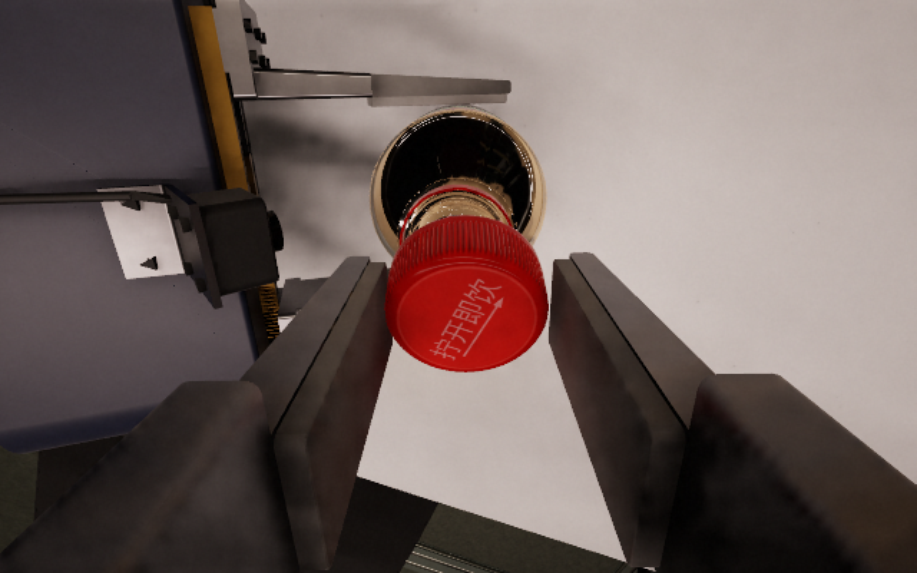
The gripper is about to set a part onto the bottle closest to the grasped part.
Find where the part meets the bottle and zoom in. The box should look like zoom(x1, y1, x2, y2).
zoom(310, 120, 560, 370)
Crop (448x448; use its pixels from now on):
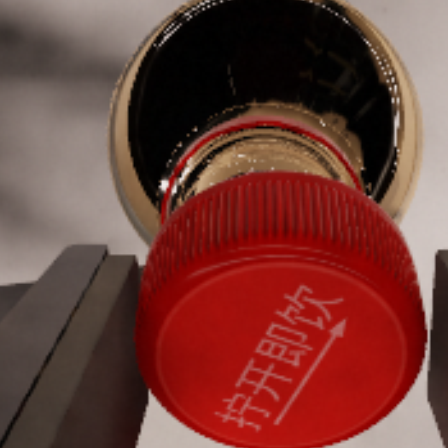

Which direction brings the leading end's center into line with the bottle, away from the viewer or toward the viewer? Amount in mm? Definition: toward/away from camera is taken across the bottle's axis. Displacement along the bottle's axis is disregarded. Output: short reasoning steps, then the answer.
Leading end at (278, 285), bottle at (263, 251)
Gap along the axis ≈ 18.2 mm
Pushed straight on, it lands at (277, 233)
Its miss has a component of 18.7 px toward the viewer
Scale that way ≈ 7.21 px/mm
Offset = 18.7 / 7.21 = 2.6 mm
Answer: away, 2.6 mm

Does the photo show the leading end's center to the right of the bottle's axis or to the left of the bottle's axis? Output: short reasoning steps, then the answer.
Leading end at (278, 285), bottle at (263, 251)
Gap along the axis ≈ 18.2 mm
Pushed straight on, it lands at (277, 233)
Its miss has a component of 14.2 px to the right
Scale that way ≈ 7.57 px/mm
Offset = 14.2 / 7.57 = 1.9 mm
Answer: right

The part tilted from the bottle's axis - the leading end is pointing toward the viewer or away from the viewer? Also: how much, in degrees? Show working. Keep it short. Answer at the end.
If it were straight, the part would be seen about 22° from end-on
It's seen about 38° from end-on
Its back end leans 38 - 22 = 16° away from the viewer, so its leading end points toward the viewer
Answer: toward, 16°

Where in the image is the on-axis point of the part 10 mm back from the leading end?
(280, 346)

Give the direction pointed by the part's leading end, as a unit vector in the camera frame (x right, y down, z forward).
[-0.01, -0.62, 0.78]

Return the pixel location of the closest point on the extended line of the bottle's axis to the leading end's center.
(262, 307)
